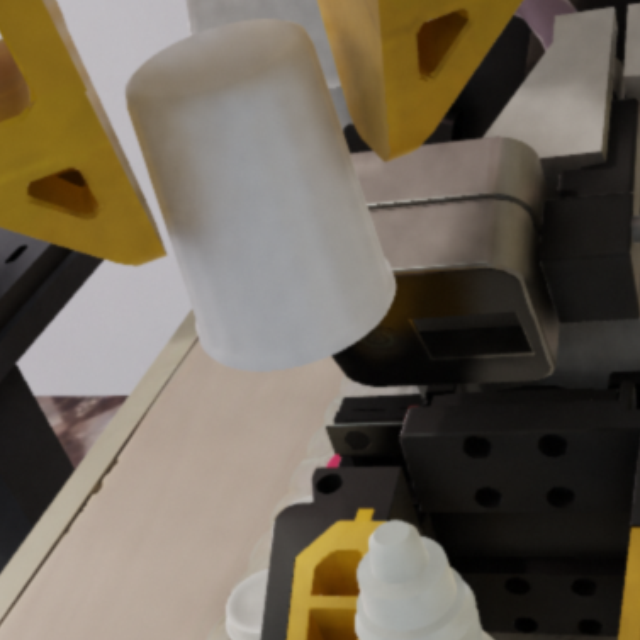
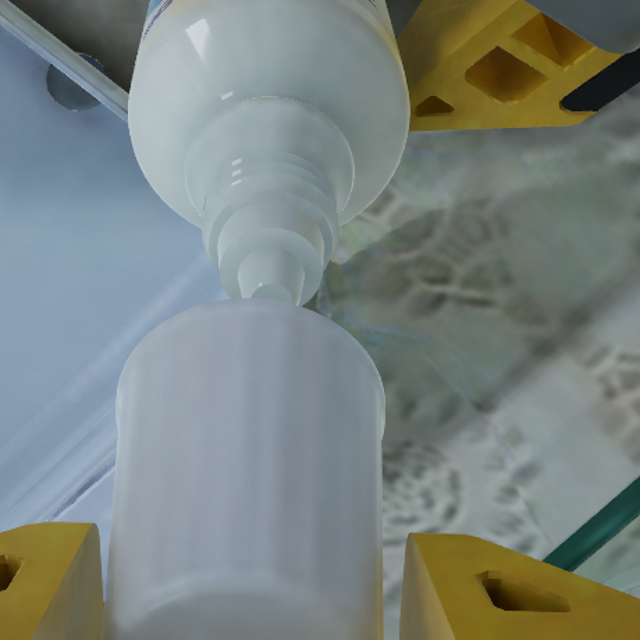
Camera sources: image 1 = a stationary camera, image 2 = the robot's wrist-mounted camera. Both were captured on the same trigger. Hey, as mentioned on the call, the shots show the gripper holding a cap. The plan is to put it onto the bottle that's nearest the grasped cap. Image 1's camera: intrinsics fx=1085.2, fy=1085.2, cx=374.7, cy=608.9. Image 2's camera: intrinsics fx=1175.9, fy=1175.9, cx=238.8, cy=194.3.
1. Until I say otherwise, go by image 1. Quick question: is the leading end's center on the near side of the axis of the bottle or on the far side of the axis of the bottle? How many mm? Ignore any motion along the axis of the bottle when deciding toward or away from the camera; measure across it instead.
9 mm to the far side
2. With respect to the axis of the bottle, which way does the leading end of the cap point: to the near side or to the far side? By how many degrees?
1° to the far side
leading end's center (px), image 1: (297, 311)
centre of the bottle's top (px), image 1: (391, 532)
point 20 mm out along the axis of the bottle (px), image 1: (354, 413)
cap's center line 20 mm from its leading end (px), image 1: (245, 152)
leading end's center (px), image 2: (250, 404)
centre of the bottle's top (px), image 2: (271, 301)
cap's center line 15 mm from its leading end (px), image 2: (246, 524)
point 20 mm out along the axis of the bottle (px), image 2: (270, 408)
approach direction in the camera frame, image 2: [0.03, -0.48, 0.88]
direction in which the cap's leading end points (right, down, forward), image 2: [0.03, -0.49, 0.87]
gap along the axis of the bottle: 31 mm
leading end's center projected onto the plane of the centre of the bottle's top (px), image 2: (255, 236)
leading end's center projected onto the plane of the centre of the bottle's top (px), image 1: (359, 501)
